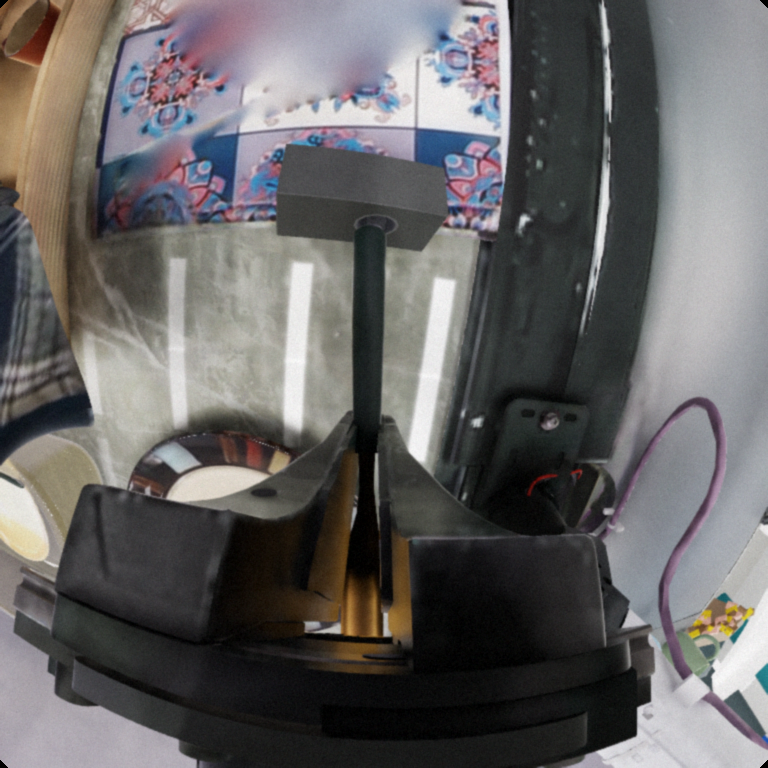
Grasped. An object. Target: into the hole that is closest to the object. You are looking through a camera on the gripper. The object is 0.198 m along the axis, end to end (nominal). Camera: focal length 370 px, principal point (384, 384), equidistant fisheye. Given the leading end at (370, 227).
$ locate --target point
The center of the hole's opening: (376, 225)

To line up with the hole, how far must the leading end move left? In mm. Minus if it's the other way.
-3
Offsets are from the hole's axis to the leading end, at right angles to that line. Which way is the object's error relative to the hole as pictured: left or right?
Left
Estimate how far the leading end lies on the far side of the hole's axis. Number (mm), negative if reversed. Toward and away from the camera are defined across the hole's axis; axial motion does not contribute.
-11
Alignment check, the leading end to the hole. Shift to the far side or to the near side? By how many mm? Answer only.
Far side, 11 mm
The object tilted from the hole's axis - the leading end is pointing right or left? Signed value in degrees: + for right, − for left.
0
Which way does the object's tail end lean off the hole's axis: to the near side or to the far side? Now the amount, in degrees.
0°
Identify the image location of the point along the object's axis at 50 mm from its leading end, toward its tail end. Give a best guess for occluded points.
(367, 343)
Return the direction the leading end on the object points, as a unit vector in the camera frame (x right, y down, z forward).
[0.01, -0.99, 0.16]
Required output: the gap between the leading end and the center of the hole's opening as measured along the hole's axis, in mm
8 mm
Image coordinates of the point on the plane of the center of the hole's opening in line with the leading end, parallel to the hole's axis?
(370, 211)
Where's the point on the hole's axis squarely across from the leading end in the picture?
(375, 241)
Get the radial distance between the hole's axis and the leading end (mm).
11 mm
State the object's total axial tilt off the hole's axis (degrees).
0°
